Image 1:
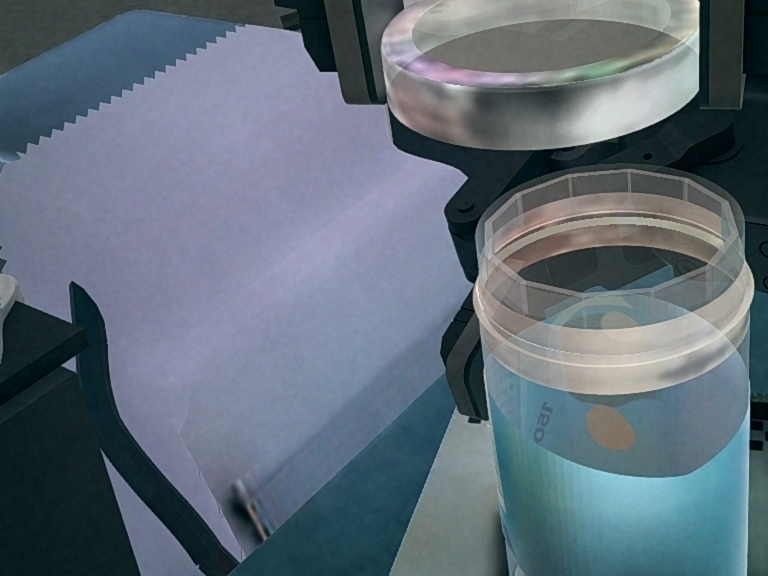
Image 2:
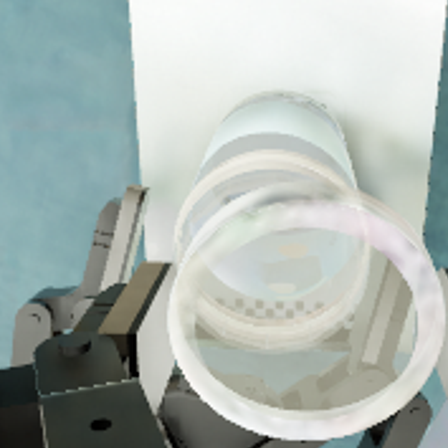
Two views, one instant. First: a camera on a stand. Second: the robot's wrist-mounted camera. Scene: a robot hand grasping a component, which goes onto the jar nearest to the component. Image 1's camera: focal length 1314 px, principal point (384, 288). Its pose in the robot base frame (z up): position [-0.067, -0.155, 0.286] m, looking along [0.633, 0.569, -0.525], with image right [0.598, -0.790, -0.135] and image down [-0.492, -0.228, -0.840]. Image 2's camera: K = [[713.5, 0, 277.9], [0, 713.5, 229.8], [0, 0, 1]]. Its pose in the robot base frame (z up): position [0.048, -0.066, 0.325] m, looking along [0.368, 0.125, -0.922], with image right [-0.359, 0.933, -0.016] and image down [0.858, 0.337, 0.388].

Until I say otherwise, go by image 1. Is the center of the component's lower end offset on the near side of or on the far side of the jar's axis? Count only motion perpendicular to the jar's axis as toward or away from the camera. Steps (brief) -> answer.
Image 1: leading end at (543, 78), jar at (607, 229)
Image 2: leading end at (306, 304), jar at (270, 267)
Let g be the gap along the axis, d the offset away from image 1's camera, and s the offset to the right in image 1
s ≈ -10.0 mm
In image 1 it looks 27.3 mm out along the axis: 0.86 g + 0.5 d + 0.01 s = 27.3
In image 2 it looks 7.4 mm out along the axis: 0.44 g + 0.87 d + 0.22 s = 7.4
Solving: g = 36.0 mm, d = -7.2 mm
Final answer: Near side
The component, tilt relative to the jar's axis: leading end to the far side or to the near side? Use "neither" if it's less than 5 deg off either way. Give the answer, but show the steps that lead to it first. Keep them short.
If it were straight, the component would be seen about 66° from end-on
It's seen about 66° from end-on
Its tail end leans 66 - 66 = 0°
Final answer: neither
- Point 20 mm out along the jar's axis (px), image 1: (602, 136)
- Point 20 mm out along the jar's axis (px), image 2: (268, 303)
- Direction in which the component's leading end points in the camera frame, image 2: [0.02, -0.39, 0.92]
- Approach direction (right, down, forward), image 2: [0.02, -0.39, 0.92]
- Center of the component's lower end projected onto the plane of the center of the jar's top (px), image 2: (303, 237)
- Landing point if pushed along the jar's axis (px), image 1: (556, 251)
